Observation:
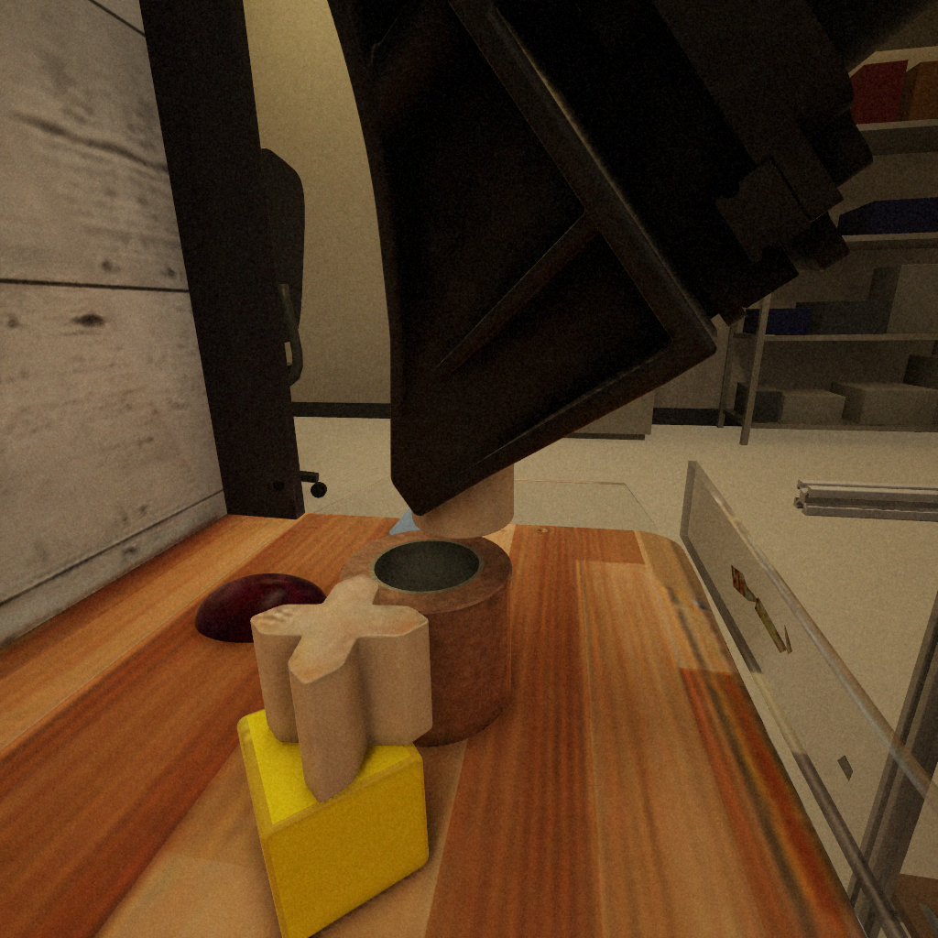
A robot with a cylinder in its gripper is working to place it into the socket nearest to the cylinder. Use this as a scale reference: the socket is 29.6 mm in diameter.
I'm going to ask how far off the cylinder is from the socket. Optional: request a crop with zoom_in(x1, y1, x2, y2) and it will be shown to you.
zoom_in(290, 440, 580, 730)
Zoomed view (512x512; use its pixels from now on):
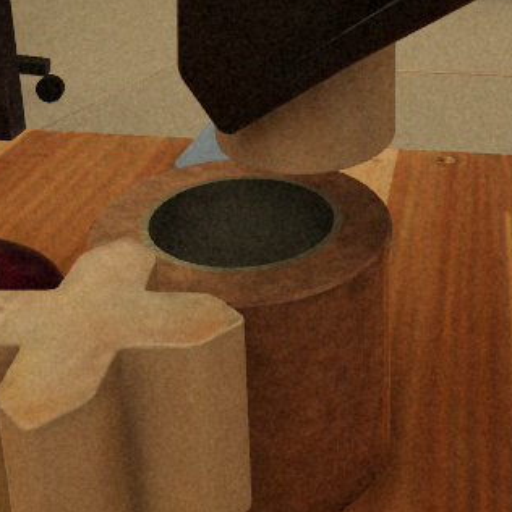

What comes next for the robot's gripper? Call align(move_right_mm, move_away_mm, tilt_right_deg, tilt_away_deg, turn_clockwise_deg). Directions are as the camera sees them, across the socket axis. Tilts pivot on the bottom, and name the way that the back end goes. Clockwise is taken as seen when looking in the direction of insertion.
align(-10.6, -1.2, 1, 4, 0)
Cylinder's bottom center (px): (305, 132)
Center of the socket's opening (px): (241, 218)
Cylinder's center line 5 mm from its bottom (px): (304, 103)
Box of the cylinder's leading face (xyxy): [216, 95, 395, 176]
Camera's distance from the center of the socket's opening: 14.4 cm
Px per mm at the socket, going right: 6.2
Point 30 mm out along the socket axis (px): (233, 40)
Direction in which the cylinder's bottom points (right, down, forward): [0.03, 0.93, 0.36]
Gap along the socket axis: 14.1 mm
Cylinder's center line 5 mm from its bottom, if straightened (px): (305, 102)
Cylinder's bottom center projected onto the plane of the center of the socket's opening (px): (307, 212)
